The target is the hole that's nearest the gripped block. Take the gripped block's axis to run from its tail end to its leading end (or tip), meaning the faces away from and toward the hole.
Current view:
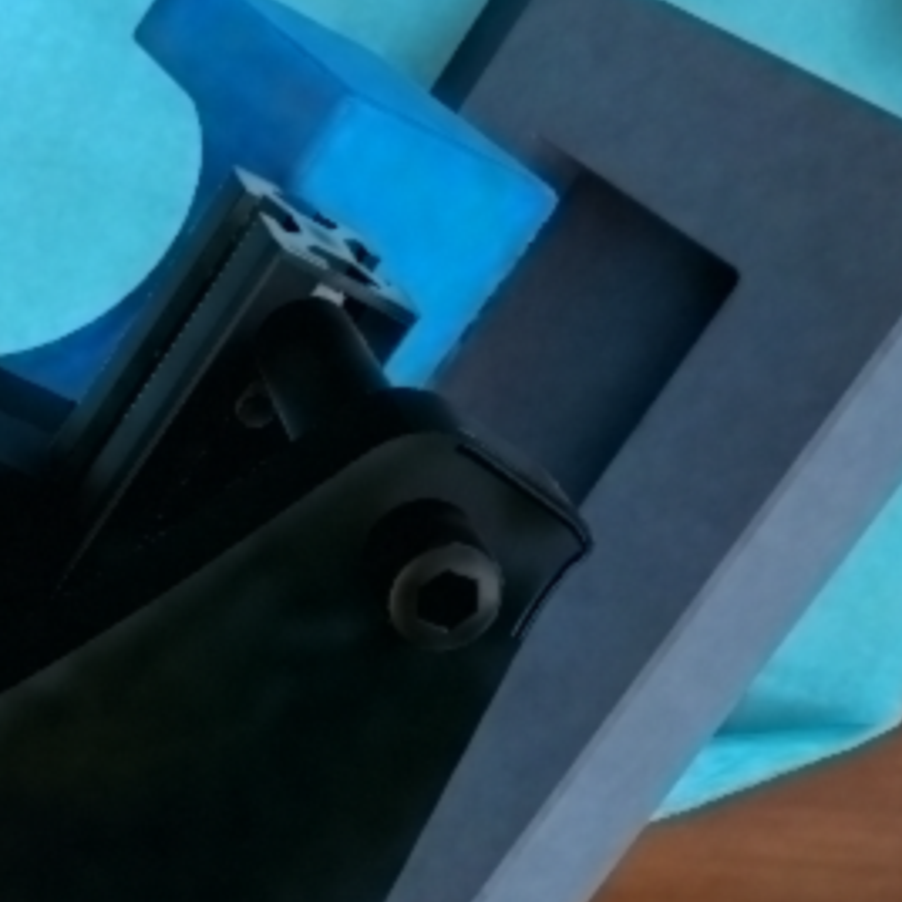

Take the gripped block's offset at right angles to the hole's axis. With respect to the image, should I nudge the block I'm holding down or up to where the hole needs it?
down
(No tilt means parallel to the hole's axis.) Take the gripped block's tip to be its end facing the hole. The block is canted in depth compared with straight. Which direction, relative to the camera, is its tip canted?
Away from the camera
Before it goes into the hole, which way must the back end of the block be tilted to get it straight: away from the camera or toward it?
The back end must be tilted 3° away from the camera.
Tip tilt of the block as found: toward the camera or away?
As found, the tip is tilted 3° away from the camera.
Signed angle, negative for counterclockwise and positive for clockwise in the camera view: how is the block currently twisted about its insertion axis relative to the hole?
2°
